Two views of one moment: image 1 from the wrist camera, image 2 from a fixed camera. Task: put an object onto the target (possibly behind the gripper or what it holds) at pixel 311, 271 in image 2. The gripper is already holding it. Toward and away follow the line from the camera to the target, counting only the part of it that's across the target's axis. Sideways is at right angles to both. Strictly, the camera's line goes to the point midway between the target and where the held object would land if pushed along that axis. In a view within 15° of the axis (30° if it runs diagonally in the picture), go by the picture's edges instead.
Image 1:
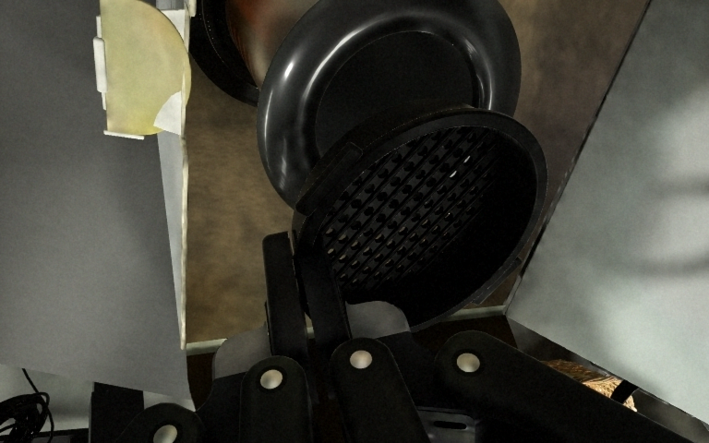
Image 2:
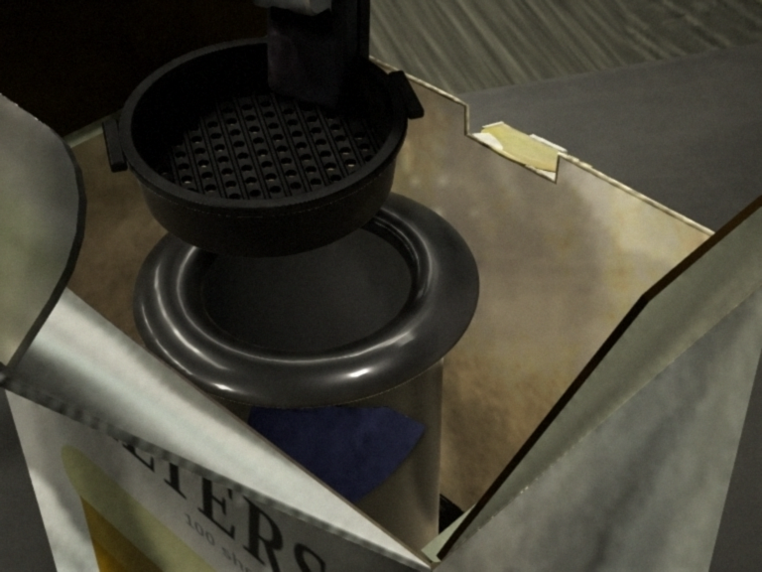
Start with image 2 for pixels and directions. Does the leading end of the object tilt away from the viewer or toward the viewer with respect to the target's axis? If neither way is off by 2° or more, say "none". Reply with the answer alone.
none

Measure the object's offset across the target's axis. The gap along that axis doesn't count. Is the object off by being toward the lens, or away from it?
Away from the lens, 16 mm.

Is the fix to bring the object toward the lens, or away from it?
Toward the lens, 16 mm.
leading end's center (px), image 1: (400, 205)
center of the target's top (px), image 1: (400, 119)
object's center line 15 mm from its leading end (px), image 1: (424, 238)
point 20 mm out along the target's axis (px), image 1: (432, 151)
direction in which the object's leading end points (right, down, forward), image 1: [-0.35, -0.57, 0.74]
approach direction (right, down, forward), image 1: [-0.34, -0.56, 0.75]
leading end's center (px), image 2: (267, 173)
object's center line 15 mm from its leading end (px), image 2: (262, 120)
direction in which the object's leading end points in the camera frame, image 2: [0.03, 0.76, 0.65]
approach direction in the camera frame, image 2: [0.02, 0.76, 0.65]
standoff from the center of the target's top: 18 mm
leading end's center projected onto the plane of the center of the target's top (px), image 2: (272, 233)
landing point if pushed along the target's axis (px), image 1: (375, 173)

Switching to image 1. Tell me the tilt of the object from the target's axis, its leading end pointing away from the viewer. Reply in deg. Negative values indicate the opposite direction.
-0.7
